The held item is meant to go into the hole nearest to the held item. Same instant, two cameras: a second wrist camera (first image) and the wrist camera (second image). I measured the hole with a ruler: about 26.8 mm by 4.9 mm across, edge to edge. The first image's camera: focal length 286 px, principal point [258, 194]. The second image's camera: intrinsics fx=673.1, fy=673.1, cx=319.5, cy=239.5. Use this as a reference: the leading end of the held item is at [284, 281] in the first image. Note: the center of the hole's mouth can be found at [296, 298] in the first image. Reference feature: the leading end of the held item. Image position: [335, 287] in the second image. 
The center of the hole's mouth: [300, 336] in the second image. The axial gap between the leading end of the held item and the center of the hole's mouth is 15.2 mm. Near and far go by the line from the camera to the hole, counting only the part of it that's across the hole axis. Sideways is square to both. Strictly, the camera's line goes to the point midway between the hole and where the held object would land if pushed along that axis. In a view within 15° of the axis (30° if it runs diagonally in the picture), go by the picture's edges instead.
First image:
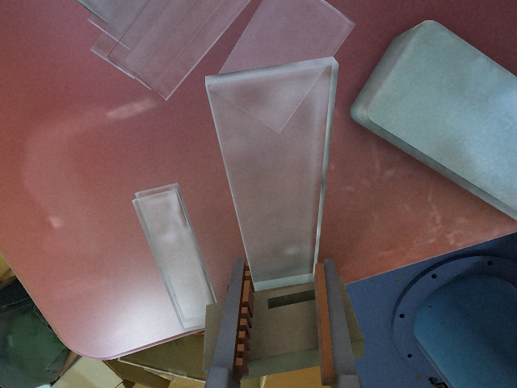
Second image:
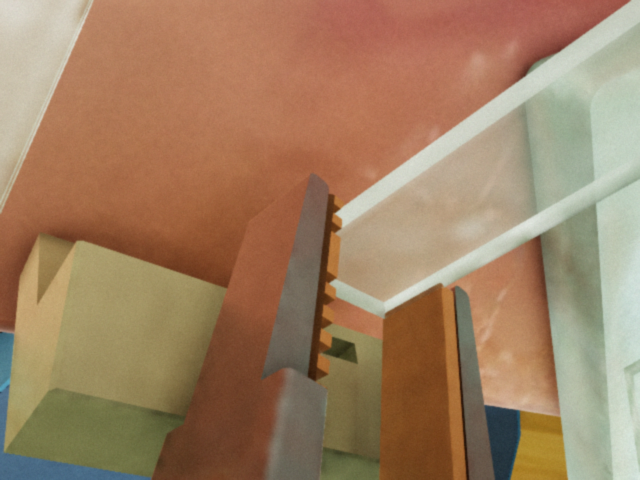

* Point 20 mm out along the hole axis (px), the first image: [288, 274]
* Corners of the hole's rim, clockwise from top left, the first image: [267, 299], [323, 287], [326, 297], [268, 308]
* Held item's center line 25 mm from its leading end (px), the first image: [281, 250]
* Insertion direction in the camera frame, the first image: [0.24, 0.72, 0.65]
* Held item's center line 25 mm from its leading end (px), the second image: [446, 217]
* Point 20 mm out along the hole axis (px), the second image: [364, 276]
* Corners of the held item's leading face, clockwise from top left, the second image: [279, 252], [383, 302], [386, 319], [280, 270]
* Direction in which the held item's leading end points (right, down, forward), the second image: [-0.68, 0.48, 0.56]
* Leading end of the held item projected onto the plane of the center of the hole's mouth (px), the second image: [288, 332]
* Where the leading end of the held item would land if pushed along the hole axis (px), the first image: [290, 299]
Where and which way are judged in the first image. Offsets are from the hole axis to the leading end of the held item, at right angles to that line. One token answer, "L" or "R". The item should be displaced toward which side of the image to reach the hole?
R
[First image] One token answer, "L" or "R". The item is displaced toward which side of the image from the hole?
L
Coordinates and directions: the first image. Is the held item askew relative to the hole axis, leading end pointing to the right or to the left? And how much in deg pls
7° left
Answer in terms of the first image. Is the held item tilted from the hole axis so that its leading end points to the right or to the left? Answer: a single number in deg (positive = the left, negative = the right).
7
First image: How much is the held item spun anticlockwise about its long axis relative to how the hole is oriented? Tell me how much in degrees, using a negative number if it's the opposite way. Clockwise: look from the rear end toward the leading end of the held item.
1
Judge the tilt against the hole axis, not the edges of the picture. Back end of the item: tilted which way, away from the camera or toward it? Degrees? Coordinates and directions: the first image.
Toward the camera, 7°
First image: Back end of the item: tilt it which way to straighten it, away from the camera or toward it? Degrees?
Away from the camera, 7°
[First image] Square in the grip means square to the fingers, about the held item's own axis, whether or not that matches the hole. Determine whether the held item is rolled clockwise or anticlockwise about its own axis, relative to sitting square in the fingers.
Anticlockwise
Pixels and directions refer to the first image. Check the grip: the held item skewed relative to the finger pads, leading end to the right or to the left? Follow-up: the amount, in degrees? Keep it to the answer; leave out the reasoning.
0°
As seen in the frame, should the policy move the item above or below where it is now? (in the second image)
Below
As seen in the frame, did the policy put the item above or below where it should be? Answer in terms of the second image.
Above
